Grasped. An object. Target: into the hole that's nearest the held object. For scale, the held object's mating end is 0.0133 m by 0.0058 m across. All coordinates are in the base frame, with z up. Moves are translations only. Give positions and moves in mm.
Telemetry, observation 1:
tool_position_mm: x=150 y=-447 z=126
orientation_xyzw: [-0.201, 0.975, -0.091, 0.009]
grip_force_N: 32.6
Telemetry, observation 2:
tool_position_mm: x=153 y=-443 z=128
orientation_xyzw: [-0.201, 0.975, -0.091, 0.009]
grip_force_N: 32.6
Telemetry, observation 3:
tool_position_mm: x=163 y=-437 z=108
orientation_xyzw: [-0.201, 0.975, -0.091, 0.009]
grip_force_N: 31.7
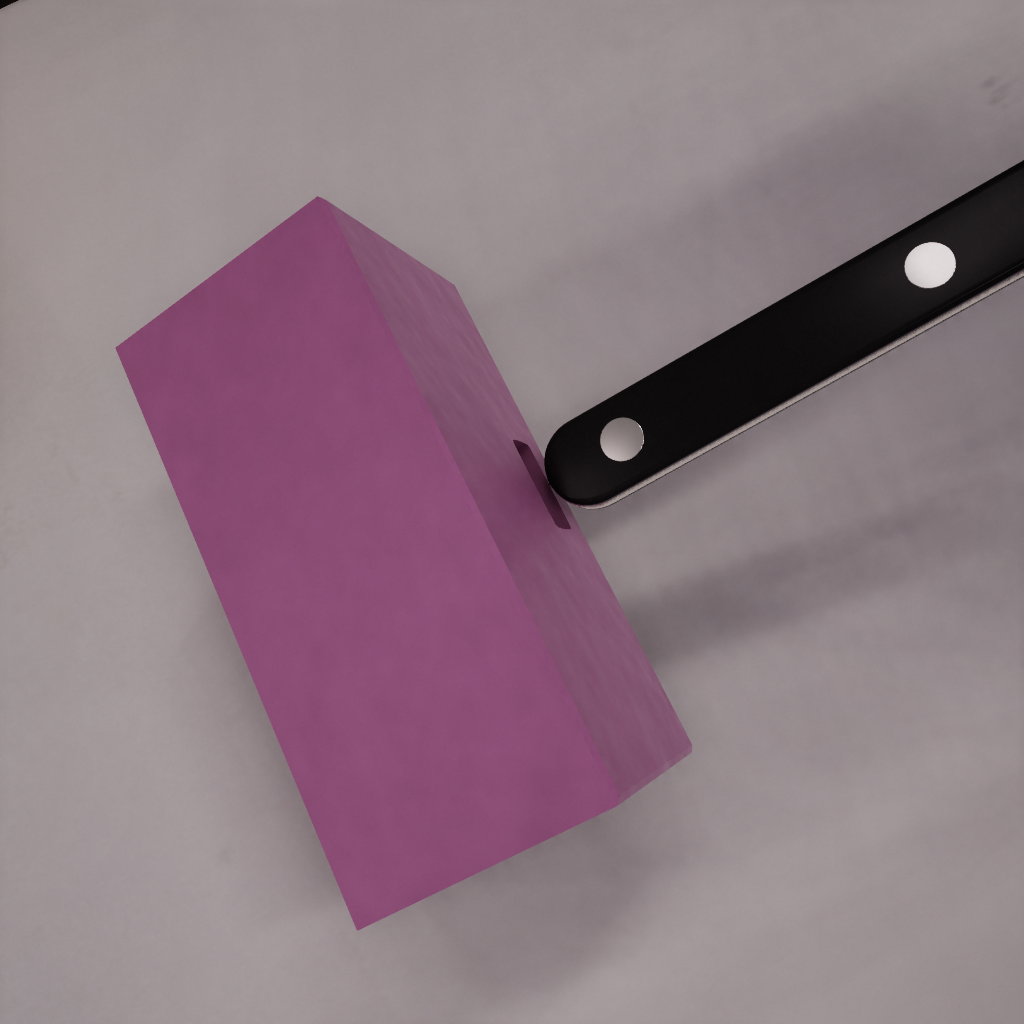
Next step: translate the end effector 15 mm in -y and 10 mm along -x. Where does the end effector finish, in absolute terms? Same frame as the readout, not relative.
x=153 y=-452 z=108
